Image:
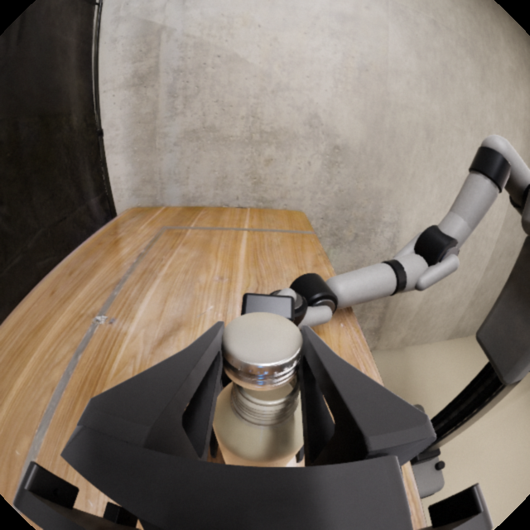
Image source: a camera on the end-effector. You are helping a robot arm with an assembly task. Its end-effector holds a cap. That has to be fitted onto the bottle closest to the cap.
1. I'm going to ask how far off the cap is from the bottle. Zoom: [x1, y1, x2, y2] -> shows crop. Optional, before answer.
[200, 310, 330, 440]
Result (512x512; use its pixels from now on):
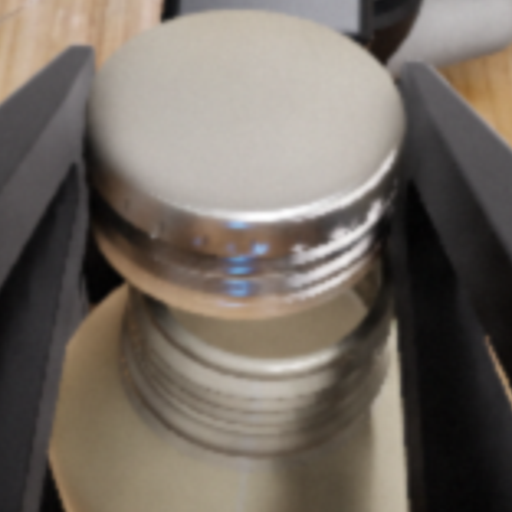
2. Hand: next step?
Swing the cap's top 5° towards the camera, pivoting on its lower end. Move the cap 4.3 mm right and 5.9 mm towards the camera. Then slide it straight on.
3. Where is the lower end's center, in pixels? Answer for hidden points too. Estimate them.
[240, 196]
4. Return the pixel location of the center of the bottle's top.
[267, 258]
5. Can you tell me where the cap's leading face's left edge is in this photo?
[90, 179]
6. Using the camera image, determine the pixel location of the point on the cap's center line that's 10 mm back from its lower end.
[243, 142]
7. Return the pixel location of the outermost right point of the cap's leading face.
[392, 208]
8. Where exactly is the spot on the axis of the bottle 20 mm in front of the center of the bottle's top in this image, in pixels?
[280, 162]
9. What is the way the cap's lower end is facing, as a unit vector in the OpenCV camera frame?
[-0.05, 0.90, 0.43]
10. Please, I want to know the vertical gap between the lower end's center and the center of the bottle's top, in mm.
4.7
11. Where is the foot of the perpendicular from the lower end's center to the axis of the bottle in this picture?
[270, 238]
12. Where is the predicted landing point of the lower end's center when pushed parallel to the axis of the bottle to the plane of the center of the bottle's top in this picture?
[238, 217]
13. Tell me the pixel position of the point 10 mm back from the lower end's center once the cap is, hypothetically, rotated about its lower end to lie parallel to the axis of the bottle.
[245, 147]
